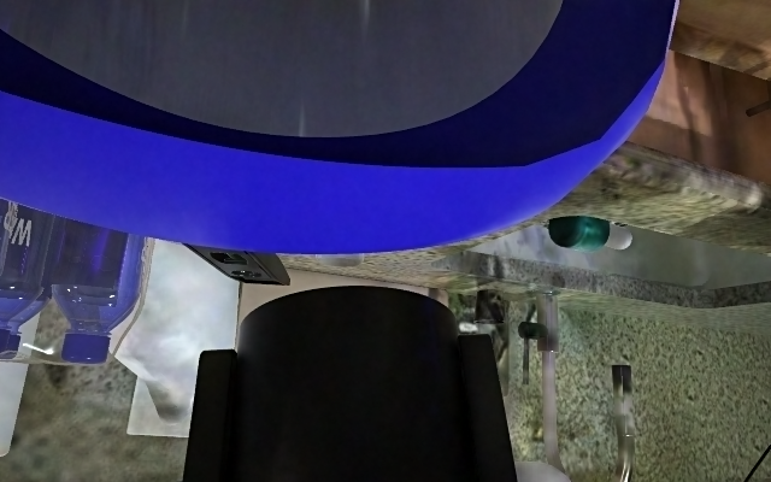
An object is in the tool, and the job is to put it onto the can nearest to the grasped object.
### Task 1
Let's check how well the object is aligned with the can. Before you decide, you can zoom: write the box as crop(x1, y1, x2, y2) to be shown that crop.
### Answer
crop(170, 112, 540, 482)
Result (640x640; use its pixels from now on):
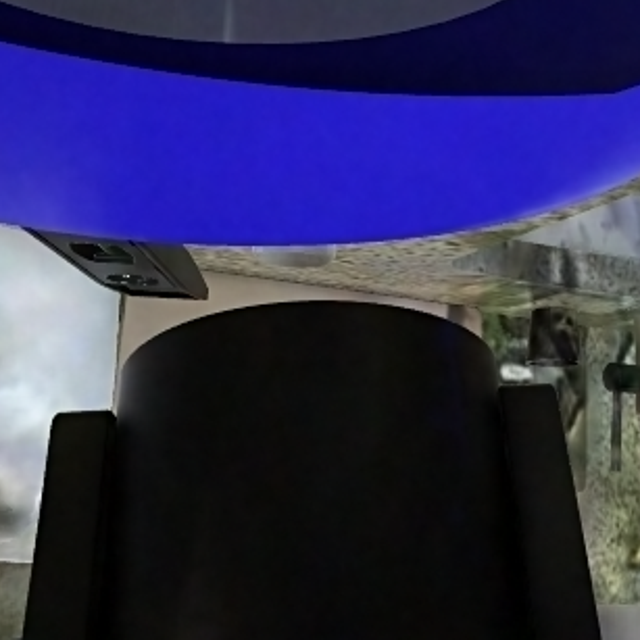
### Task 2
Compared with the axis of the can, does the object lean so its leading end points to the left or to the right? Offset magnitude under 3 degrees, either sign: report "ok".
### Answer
left
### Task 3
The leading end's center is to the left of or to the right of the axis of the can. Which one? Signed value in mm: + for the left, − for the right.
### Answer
-4
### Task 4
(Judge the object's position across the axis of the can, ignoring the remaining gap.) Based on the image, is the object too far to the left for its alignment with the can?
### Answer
No
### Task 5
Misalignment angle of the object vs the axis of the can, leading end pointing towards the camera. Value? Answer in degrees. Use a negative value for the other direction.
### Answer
-16
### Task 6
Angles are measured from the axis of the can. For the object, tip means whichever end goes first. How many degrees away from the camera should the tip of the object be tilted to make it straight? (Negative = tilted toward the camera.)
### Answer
-16°
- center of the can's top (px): (293, 260)
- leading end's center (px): (311, 382)
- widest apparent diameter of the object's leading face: 377 px
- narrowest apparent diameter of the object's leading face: 142 px
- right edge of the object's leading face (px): (492, 379)
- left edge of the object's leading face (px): (121, 386)
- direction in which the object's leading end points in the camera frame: [-0.06, -0.85, 0.52]
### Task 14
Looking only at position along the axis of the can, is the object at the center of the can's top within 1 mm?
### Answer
no
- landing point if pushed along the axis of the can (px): (319, 262)
